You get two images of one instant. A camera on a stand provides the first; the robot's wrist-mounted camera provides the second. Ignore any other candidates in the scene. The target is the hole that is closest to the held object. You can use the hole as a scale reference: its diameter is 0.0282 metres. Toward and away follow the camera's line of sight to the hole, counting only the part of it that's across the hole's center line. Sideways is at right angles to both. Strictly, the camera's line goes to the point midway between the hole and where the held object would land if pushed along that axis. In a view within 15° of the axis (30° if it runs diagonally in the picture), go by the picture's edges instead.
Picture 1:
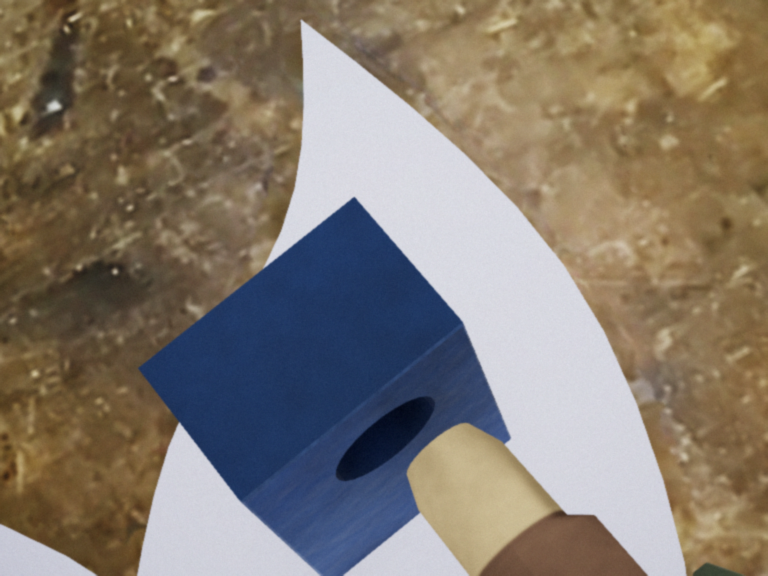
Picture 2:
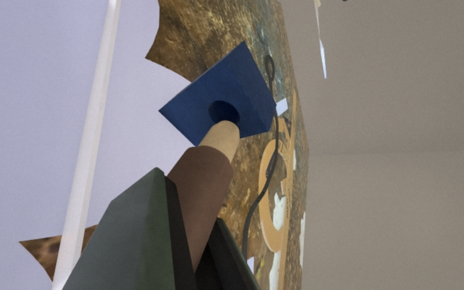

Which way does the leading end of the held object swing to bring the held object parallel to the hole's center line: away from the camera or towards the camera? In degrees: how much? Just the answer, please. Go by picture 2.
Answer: Away, 1 deg
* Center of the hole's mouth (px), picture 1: (385, 439)
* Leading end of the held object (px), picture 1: (435, 446)
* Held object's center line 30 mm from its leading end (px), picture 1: (521, 549)
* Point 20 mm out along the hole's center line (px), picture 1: (439, 505)
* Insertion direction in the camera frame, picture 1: [-0.60, -0.71, 0.36]
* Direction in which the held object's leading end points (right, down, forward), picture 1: [-0.61, -0.71, 0.35]
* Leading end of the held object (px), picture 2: (229, 128)
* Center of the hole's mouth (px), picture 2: (223, 115)
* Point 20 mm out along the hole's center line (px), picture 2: (213, 131)
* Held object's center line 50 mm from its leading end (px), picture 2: (197, 185)
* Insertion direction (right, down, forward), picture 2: [0.35, -0.72, 0.60]
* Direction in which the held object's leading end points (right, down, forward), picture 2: [0.35, -0.73, 0.59]
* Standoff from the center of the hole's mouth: 10.5 mm
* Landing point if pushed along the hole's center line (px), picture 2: (233, 120)
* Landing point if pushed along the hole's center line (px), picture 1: (407, 412)
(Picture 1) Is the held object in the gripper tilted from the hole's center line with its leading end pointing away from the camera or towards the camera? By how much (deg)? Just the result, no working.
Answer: Towards, 1 deg
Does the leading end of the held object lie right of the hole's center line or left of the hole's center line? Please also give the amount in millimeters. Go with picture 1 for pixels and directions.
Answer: Right, 7.6 mm
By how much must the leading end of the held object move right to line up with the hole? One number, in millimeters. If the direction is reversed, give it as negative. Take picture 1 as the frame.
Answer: -7.6
